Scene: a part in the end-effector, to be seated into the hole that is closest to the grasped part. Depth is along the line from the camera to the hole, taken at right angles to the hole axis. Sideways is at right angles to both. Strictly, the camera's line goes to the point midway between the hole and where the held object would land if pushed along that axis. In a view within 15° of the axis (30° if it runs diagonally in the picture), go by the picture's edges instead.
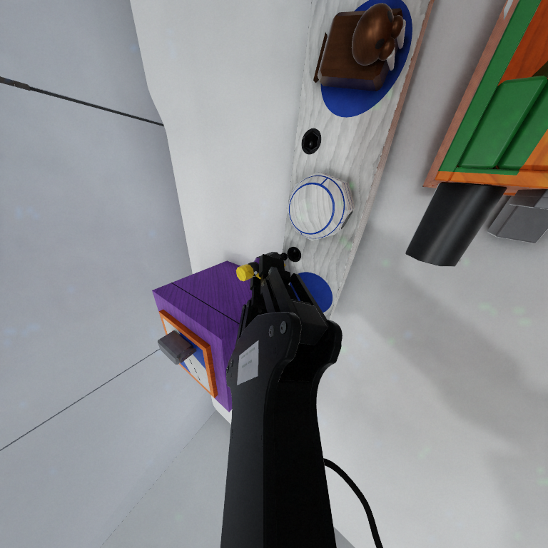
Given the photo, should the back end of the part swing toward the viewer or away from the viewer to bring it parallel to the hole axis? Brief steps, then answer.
Leading end at [285, 255]
50 mm back along its center line: [242, 273]
If it were straight, that would be at [248, 276]
The difference has a component of 4.3 px away from the viewer
At about 0.94 px/mm, that's 4.3 / 0.94 = 4.6 mm
Its back end leans asin(4.6 / 50) = 5° that way, so its leading end points toward the viewer
Answer: Toward
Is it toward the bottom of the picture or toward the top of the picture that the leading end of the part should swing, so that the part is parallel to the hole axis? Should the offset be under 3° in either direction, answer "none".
Up
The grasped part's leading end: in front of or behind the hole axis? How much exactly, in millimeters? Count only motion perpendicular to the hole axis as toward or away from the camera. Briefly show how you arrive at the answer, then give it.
Leading end at [285, 255], hole at [294, 254]
Gap along the axis ≈ 1.3 mm
Pushed straight in, it lands at [286, 255]
Its miss has a component of 7.3 px away from the viewer
Scale that way ≈ 0.94 px/mm
Offset = 7.3 / 0.94 = 7.8 mm
Answer: Behind, 7.8 mm
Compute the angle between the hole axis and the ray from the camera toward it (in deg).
33°
